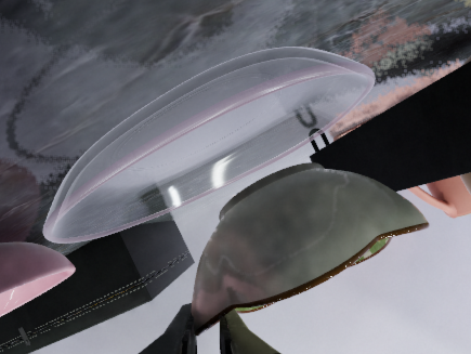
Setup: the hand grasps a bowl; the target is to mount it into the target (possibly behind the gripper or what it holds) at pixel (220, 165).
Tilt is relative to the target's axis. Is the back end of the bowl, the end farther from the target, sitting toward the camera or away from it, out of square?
Toward the camera
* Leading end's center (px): [271, 194]
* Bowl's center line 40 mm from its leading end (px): [312, 280]
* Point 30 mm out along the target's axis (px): [251, 228]
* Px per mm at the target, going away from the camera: 0.4
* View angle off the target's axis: 81°
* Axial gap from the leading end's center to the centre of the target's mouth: 20.8 mm
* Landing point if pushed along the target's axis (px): [250, 151]
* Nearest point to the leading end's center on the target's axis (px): [242, 208]
